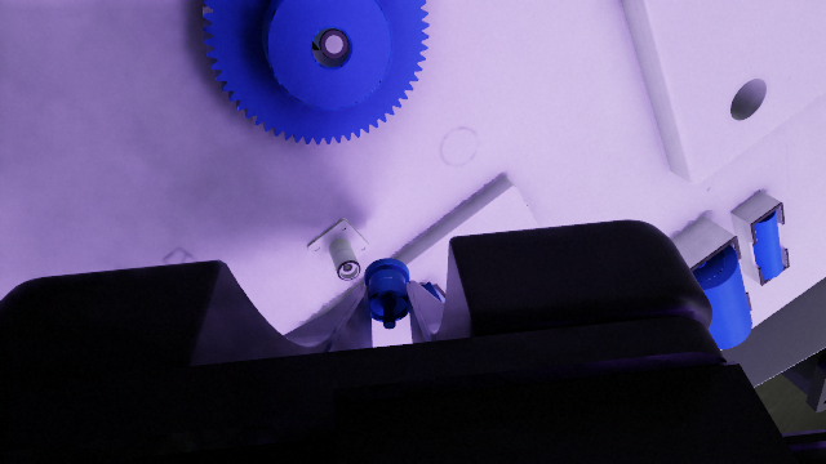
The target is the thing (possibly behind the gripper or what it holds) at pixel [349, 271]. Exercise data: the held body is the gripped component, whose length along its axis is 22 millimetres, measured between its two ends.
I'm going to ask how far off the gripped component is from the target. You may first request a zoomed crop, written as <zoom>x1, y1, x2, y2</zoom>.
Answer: <zoom>290, 180, 460, 350</zoom>
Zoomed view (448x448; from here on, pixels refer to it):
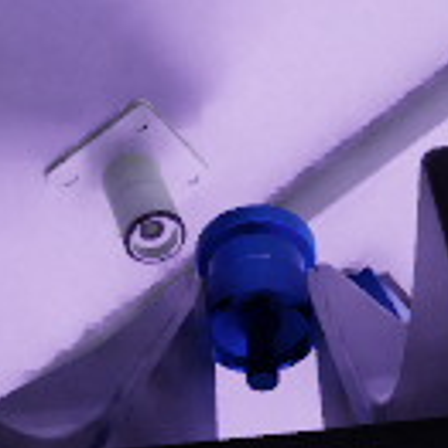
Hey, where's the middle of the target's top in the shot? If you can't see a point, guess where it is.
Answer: [155, 239]
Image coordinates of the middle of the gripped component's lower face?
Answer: [255, 247]
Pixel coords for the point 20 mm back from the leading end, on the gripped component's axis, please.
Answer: [261, 366]
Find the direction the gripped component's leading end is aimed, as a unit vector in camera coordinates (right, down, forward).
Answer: [-0.07, -0.60, 0.80]
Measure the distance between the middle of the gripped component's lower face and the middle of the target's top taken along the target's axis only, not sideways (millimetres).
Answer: 13.4 mm
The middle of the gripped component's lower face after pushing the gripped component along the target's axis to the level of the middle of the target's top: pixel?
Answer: [225, 188]
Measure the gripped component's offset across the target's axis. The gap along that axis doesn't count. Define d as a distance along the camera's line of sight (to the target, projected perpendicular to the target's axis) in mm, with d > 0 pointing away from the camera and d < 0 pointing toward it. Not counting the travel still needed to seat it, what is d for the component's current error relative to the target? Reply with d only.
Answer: -3.0
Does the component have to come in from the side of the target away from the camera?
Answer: No
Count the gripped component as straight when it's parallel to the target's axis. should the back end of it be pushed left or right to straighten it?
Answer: right
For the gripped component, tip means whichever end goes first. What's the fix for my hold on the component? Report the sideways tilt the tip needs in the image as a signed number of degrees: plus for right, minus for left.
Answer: -15.5°
